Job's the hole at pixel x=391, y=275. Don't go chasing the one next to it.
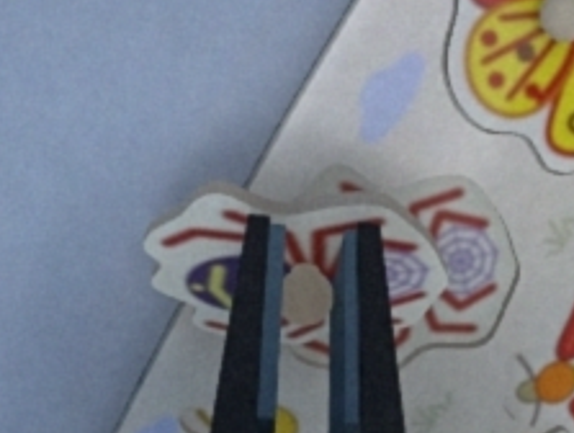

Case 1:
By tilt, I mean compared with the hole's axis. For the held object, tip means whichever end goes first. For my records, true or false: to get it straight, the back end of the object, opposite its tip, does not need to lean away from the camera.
True
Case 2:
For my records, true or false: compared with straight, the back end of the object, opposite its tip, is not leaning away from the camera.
False
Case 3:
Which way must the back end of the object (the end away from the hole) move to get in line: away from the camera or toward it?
Toward it
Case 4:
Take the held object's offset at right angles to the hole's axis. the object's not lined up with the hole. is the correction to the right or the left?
to the right
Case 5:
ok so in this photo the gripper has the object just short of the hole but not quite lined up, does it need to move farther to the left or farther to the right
farther to the right
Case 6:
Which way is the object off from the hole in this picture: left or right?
left
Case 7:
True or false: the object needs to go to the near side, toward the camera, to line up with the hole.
False
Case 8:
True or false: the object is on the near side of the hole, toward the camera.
True
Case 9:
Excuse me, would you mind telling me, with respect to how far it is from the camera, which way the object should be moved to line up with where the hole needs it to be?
Farther from the camera
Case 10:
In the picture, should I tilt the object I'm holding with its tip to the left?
Yes
